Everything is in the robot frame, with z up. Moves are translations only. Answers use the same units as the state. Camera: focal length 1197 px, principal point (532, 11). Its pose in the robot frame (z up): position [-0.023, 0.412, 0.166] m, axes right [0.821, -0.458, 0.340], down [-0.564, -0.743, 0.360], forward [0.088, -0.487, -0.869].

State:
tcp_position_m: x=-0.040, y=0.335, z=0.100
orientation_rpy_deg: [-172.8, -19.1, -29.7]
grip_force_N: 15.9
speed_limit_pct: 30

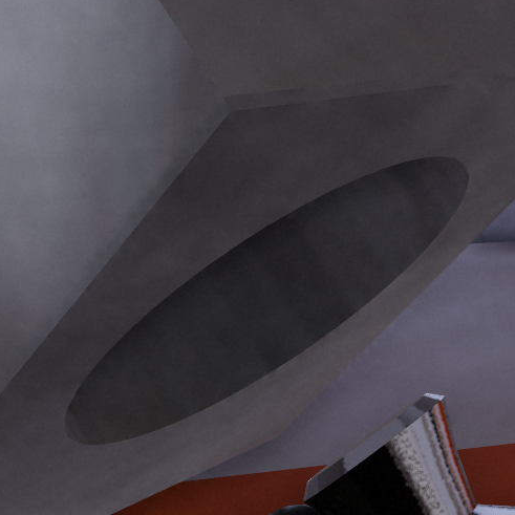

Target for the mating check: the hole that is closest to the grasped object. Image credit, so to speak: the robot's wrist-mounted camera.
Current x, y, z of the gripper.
x=-0.040, y=0.335, z=0.100
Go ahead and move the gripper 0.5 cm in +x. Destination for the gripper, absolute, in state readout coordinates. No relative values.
x=-0.035, y=0.335, z=0.100
